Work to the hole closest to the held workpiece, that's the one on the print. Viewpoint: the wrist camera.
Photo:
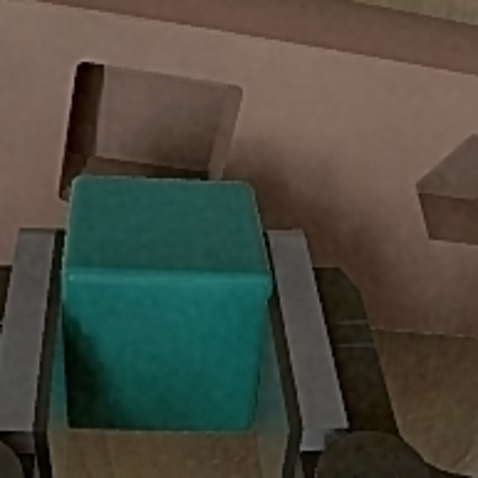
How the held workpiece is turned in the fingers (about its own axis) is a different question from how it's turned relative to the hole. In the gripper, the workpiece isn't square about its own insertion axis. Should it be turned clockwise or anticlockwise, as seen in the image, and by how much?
anticlockwise, 2.1°
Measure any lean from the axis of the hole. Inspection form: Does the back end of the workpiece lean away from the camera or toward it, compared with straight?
The back end leans 6.6° toward the camera.
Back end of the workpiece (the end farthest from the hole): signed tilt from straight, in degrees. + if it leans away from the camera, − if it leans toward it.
-6.6°
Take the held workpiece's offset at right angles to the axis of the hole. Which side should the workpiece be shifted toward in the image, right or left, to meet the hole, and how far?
Left, 1.9 mm
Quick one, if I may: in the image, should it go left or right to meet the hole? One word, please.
left
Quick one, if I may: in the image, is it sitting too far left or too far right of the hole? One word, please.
right
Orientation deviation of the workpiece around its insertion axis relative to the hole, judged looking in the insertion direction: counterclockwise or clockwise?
counterclockwise
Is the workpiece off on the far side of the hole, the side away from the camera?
Yes
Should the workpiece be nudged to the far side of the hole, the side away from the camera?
No
